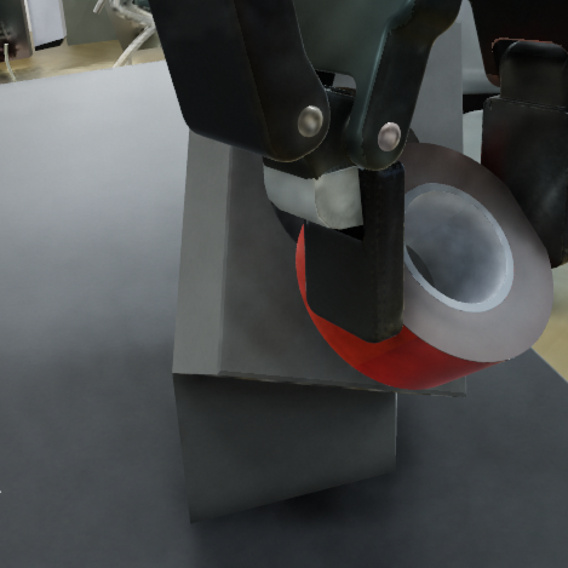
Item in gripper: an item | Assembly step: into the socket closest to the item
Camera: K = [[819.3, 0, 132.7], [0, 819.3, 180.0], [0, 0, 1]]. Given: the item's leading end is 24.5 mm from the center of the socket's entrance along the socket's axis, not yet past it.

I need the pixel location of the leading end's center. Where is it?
(389, 283)
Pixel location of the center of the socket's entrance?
(350, 177)
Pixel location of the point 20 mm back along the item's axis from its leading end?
(442, 253)
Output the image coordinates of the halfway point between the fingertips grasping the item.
(445, 299)
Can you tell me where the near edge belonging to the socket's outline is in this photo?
(269, 196)
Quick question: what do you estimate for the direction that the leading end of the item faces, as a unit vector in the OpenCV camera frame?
[-0.32, 0.45, 0.84]
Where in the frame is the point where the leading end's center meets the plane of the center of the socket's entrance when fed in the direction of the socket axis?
(336, 291)
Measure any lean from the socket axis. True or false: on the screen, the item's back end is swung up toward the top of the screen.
True
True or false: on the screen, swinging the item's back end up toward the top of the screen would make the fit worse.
True
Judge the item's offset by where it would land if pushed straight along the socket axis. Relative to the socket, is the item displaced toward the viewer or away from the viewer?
Toward the viewer
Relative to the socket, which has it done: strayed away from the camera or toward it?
toward
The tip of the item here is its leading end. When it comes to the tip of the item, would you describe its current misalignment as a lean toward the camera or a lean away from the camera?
Toward
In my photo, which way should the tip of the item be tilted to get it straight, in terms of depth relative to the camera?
Away from the camera
